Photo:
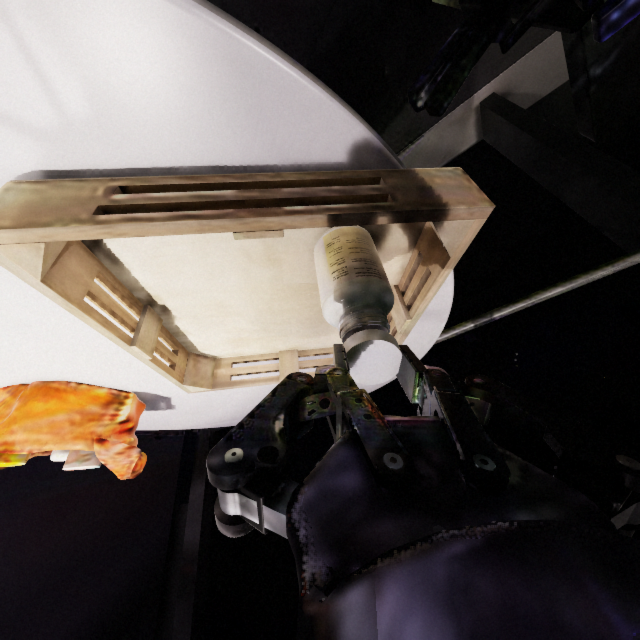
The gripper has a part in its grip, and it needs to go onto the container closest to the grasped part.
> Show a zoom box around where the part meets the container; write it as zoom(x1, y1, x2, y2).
zoom(310, 290, 410, 390)
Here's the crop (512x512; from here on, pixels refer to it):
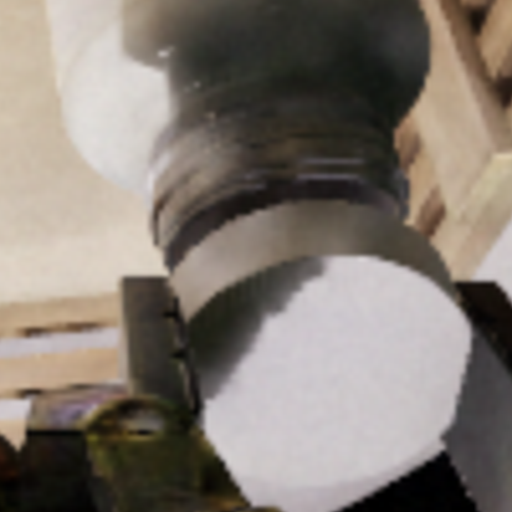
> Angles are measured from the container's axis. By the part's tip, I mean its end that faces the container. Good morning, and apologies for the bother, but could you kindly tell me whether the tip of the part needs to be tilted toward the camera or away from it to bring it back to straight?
Toward
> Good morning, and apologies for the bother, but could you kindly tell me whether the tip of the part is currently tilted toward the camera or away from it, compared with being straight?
Away
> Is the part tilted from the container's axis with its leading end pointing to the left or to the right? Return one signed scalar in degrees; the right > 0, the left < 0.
0
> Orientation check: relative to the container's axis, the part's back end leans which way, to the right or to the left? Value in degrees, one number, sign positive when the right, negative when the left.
0
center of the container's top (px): [284, 239]
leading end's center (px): [304, 322]
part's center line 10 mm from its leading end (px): [317, 372]
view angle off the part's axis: 41 deg
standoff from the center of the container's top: 12.6 mm
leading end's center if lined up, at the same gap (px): [305, 321]
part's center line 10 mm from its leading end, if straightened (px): [322, 391]
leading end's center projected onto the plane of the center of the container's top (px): [283, 240]
